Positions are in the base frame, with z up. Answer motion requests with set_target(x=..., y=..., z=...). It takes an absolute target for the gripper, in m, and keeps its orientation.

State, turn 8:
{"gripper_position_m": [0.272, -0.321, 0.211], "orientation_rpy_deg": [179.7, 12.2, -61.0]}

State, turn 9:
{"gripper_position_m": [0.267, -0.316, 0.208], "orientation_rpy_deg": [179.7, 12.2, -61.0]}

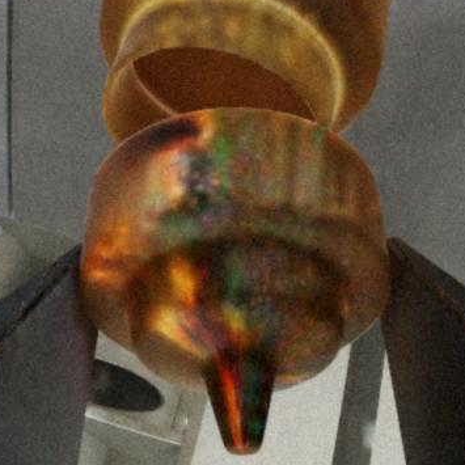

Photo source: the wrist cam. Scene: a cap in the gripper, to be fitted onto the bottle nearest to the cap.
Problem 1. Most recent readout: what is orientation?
[179.7, 12.2, -61.0]
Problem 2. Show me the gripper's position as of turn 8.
[0.272, -0.321, 0.211]
